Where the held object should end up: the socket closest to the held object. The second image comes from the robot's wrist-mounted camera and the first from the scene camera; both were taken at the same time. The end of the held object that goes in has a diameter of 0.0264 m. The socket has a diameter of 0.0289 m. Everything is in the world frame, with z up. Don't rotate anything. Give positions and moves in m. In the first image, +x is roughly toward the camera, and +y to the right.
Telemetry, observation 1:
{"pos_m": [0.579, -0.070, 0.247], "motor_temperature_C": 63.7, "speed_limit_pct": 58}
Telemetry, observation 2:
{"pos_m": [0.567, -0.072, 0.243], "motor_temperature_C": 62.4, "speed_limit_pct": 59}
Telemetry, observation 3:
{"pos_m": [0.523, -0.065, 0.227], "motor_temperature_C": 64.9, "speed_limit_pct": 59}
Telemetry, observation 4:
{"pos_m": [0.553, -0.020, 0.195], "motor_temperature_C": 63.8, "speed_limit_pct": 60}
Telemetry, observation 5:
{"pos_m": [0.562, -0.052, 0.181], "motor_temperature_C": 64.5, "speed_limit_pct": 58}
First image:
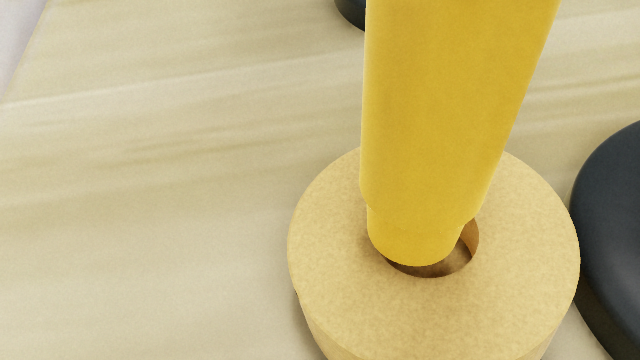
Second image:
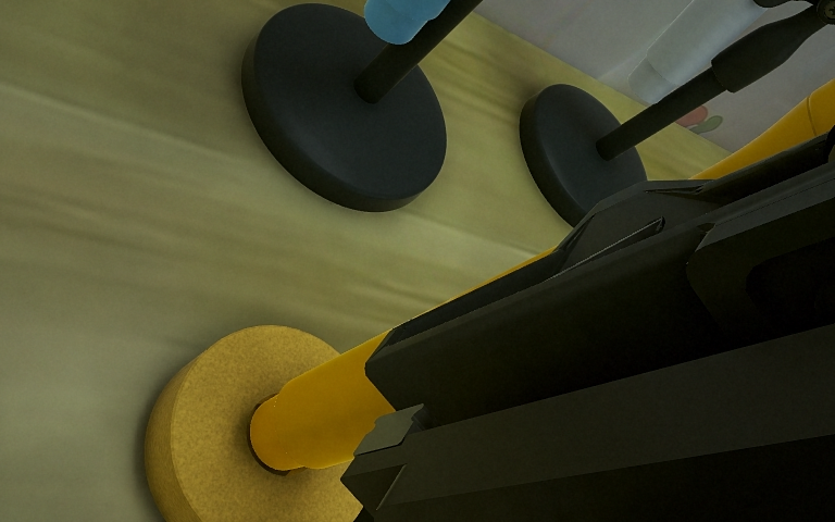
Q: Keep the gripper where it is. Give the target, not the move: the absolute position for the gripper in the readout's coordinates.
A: [0.562, -0.052, 0.181]
